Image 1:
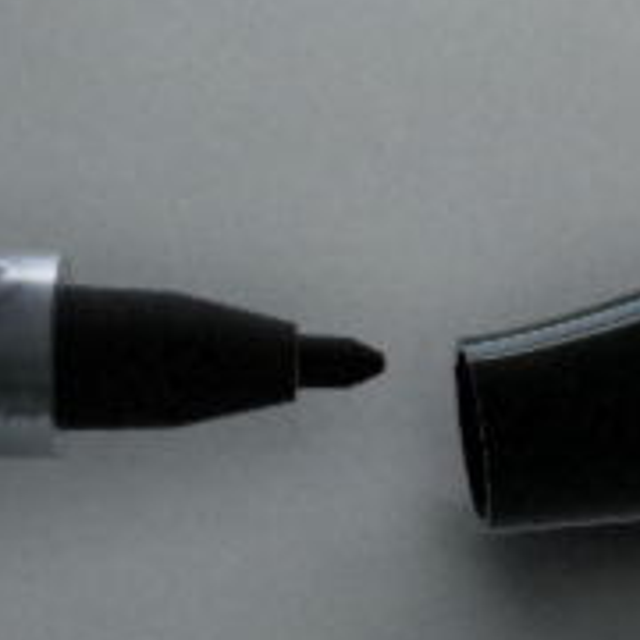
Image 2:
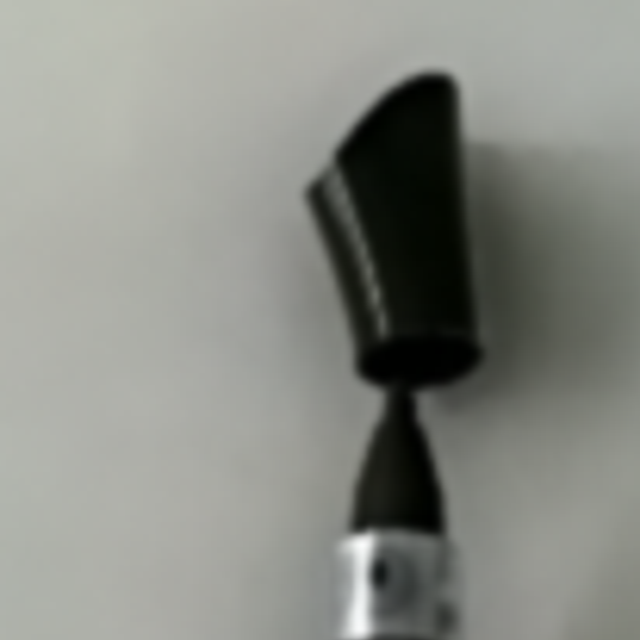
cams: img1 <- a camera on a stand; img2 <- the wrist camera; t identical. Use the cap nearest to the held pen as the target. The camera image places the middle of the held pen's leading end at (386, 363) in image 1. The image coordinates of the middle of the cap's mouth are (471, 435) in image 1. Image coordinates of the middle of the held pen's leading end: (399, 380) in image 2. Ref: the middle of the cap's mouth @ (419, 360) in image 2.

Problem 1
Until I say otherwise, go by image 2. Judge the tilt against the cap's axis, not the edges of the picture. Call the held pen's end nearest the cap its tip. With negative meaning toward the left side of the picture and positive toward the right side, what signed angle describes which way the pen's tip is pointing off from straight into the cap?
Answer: +7°
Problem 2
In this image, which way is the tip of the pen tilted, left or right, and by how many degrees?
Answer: Right, 7 degrees
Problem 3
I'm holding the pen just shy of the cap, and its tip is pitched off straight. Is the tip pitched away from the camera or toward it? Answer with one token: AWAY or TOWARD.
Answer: AWAY
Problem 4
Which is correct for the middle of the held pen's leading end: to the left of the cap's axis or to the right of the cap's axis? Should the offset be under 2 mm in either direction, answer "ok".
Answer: Left
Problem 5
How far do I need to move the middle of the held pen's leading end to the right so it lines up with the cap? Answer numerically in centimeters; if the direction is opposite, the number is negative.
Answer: 0.3
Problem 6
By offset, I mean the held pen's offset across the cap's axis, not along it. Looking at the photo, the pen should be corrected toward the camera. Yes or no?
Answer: No
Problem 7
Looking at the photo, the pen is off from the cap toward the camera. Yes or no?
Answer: Yes
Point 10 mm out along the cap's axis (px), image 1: (345, 452)
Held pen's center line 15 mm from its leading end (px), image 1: (185, 359)
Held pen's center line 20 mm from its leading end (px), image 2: (397, 533)
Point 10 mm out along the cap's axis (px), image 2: (429, 434)
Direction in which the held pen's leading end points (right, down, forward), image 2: [0.01, -0.85, 0.53]
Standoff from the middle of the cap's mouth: 0.6 cm
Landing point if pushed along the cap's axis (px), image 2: (393, 334)
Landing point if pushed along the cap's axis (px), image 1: (466, 353)
